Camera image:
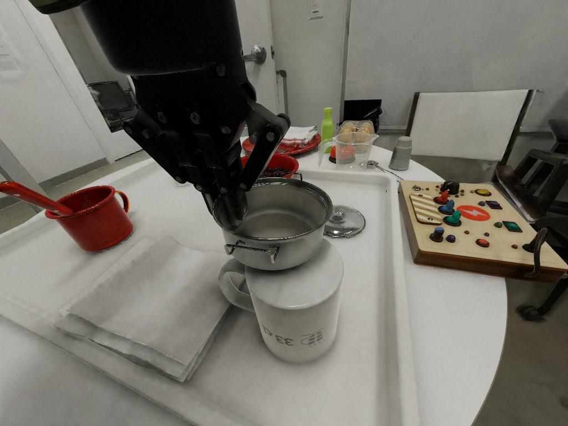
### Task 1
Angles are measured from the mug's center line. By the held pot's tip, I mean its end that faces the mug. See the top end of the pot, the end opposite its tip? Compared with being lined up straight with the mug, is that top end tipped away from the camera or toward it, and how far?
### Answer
Away from the camera, 2 degrees.
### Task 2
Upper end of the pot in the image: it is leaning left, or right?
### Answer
right
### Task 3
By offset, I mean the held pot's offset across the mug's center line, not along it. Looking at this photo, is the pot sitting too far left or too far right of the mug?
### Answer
It's sitting too far left.
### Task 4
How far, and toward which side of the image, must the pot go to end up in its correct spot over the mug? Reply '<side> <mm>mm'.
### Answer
right 14mm
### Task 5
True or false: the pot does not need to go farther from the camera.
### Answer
True
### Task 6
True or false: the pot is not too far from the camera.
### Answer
False
